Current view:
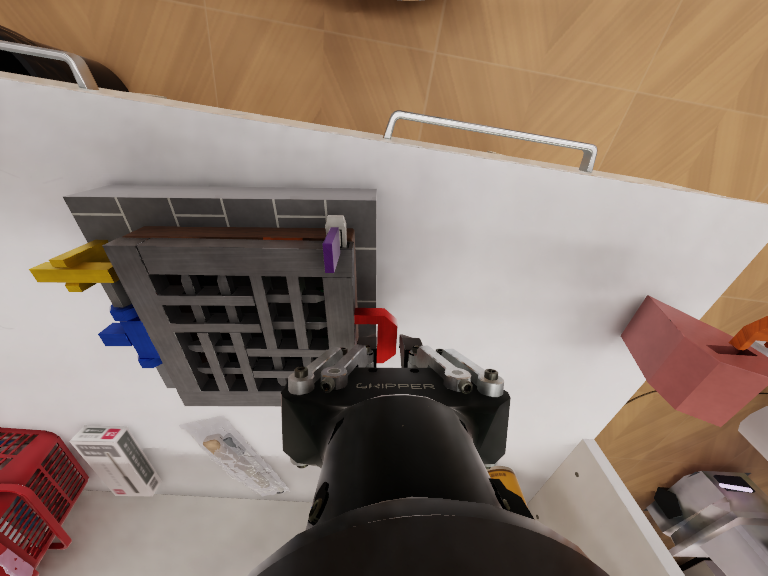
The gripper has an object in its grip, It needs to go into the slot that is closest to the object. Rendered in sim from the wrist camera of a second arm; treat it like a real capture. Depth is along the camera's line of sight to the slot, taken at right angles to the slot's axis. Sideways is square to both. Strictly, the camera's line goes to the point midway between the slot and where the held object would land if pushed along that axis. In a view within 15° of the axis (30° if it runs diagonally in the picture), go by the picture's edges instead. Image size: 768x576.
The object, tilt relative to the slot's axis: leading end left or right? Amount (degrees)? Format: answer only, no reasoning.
left, 1°

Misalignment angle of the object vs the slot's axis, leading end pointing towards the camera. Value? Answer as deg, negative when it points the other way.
0

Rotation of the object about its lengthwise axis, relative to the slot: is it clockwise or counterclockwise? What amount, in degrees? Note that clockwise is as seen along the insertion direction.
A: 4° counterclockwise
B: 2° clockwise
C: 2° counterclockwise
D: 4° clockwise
D

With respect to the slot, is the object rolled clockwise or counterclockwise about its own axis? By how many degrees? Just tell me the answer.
clockwise, 4°
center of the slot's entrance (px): x=731, y=350
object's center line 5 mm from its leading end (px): x=759, y=343
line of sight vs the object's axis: 69°
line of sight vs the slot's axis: 68°
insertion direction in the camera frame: [-0.09, 0.86, 0.51]
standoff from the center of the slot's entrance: 7.5 mm
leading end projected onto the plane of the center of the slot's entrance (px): x=746, y=355
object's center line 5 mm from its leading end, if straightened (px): x=758, y=343
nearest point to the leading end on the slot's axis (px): x=738, y=343
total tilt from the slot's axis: 1°
